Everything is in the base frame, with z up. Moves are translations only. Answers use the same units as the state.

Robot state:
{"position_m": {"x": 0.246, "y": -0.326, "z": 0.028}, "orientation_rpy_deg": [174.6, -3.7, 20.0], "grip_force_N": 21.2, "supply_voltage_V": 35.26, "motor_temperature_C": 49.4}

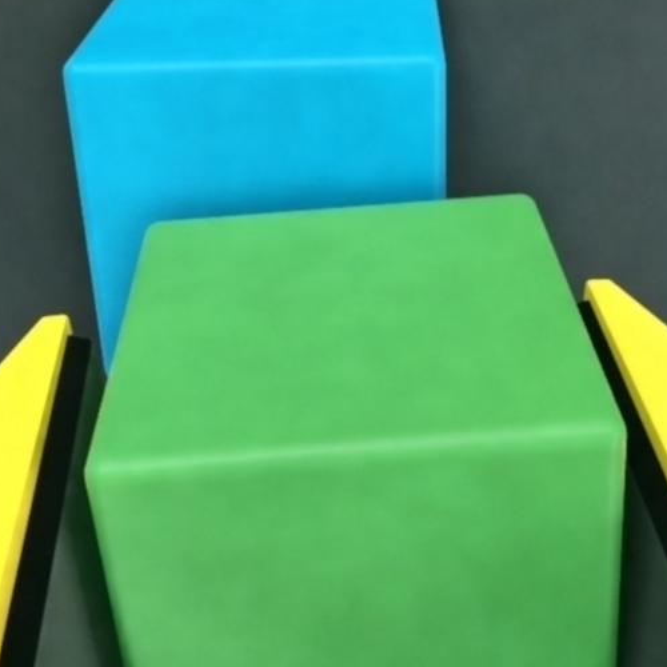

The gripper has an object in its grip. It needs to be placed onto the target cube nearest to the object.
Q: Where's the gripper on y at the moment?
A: -0.326 m

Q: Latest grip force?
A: 21.2 N
